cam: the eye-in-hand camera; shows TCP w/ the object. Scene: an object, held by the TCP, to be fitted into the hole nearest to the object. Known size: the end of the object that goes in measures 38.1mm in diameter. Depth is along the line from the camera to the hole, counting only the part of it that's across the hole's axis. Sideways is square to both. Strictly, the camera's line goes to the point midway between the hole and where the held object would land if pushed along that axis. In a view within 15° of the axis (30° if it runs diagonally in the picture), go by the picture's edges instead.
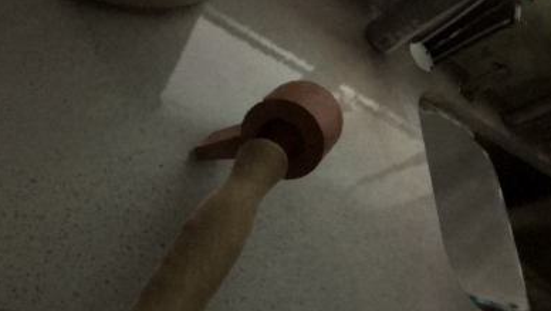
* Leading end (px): (264, 157)
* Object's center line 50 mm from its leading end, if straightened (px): (228, 193)
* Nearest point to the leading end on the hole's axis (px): (261, 158)
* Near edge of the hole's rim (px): (295, 125)
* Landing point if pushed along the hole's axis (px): (281, 141)
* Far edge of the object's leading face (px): (251, 170)
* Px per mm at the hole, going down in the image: 1.3
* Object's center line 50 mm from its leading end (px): (236, 201)
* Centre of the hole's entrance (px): (278, 142)
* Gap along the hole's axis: 27.6 mm
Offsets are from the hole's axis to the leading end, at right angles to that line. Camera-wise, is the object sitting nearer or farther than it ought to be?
nearer
